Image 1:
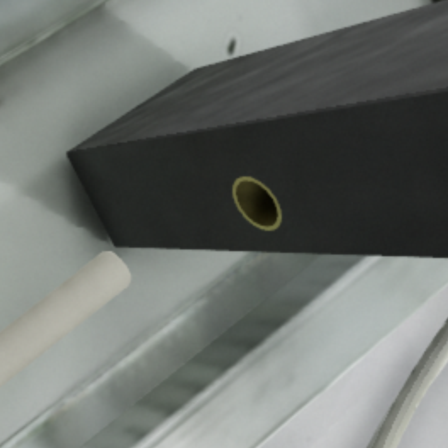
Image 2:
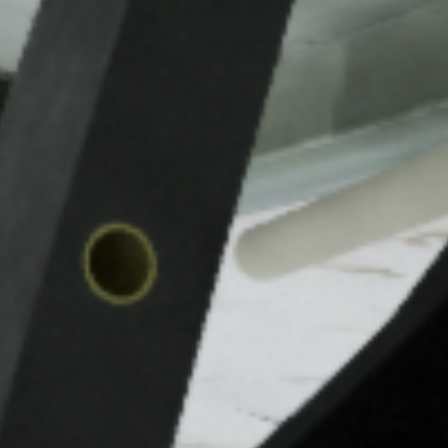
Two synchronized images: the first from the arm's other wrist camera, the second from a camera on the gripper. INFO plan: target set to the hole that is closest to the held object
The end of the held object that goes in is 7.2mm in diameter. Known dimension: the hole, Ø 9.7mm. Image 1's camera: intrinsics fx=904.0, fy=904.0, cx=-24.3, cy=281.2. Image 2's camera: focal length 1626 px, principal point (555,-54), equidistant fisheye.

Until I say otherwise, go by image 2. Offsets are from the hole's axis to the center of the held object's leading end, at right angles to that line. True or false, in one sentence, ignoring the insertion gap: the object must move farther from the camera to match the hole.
False, it must not move farther from the camera.

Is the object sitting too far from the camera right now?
Yes

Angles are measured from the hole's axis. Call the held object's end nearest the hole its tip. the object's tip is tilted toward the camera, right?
no

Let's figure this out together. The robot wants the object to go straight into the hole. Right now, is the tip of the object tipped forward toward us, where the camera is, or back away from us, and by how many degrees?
Back away from us, 1.5 degrees.

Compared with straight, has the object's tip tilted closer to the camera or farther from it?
Farther from the camera.

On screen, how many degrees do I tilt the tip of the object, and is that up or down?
5.5°, up

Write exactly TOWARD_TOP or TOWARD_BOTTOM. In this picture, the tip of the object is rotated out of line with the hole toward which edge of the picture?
TOWARD_BOTTOM

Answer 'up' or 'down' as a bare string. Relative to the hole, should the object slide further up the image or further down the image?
up
